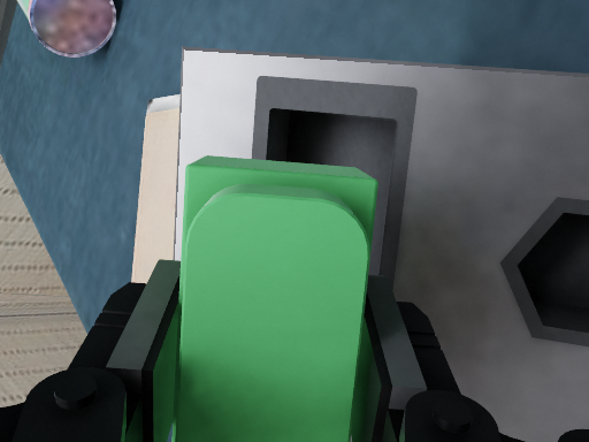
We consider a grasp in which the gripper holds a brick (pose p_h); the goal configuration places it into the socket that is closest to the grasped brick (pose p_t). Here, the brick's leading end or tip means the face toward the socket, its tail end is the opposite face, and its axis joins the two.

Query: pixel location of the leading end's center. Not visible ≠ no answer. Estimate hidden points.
[269, 311]

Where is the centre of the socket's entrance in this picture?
[320, 237]

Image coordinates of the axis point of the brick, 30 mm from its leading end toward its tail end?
[267, 373]

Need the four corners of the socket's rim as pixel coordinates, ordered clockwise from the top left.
[269, 107], [397, 119], [368, 362], [252, 341]

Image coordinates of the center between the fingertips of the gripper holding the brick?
[269, 324]

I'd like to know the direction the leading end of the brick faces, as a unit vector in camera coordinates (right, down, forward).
[-0.03, -0.18, 0.98]

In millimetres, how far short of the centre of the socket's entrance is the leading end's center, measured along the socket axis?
33.7 mm

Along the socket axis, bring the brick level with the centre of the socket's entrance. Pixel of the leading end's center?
[305, 270]

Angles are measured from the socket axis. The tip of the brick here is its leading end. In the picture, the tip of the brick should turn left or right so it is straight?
right

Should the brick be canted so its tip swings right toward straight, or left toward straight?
Right

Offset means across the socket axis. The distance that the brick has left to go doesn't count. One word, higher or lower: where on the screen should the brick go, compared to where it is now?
higher
